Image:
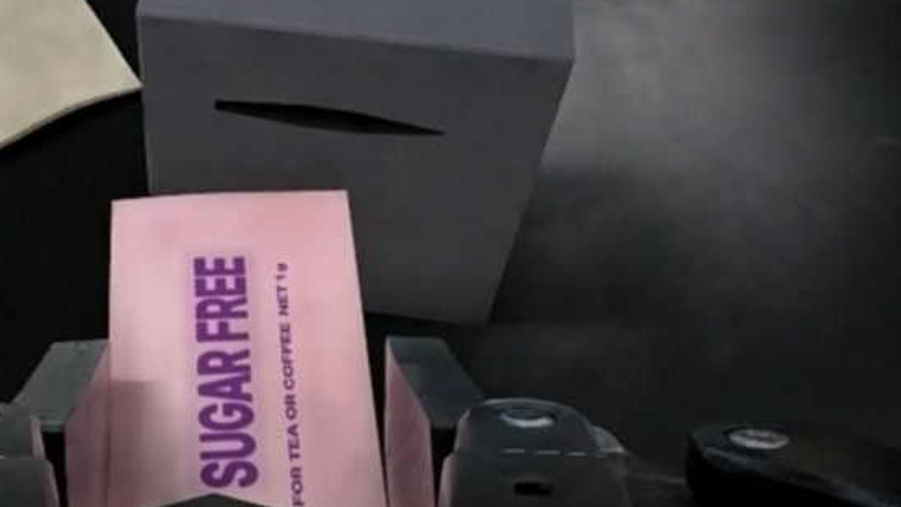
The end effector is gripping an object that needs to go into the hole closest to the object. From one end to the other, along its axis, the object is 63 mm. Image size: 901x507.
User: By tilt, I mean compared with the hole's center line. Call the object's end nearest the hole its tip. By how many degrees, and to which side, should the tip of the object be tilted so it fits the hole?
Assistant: 11° to the right

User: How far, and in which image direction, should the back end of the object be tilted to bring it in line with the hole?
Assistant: 11° to the left

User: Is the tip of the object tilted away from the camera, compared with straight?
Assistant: No

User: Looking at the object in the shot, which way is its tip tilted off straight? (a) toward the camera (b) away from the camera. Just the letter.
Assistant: a

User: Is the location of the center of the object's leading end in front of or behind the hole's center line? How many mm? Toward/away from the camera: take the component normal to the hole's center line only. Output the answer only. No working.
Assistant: In front, 6.7 mm

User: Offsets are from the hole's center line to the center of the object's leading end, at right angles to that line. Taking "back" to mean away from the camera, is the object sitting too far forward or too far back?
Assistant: too far forward

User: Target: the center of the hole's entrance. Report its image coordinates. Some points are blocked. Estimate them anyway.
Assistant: (328, 119)

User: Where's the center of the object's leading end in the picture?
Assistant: (229, 193)

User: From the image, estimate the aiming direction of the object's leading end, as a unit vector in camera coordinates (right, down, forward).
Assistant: [-0.04, -0.78, 0.63]

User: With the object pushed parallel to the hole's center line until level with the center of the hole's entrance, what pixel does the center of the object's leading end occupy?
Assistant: (250, 80)
